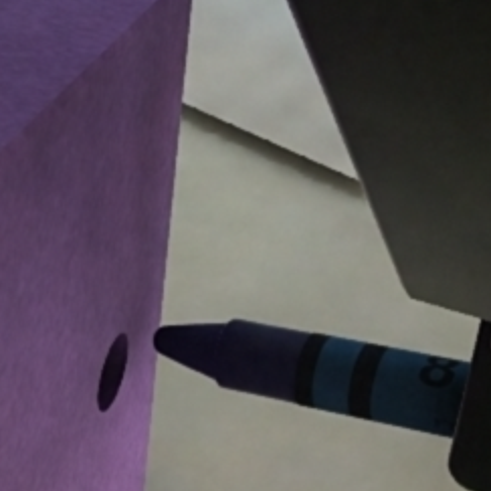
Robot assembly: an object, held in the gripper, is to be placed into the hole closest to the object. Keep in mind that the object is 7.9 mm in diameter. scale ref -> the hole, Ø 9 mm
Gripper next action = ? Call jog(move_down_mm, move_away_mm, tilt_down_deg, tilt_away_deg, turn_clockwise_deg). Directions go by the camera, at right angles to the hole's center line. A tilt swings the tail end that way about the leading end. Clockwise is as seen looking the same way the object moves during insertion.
jog(4.9, -3.7, 3, 10, 0)

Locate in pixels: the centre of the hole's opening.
(113, 372)

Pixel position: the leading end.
(154, 338)

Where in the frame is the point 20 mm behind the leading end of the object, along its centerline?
(321, 372)

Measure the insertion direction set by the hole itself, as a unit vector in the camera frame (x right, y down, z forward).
[-0.93, -0.29, 0.24]

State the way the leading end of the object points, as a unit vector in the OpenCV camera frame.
[-0.88, -0.24, 0.41]

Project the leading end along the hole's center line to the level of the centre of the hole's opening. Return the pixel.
(133, 332)
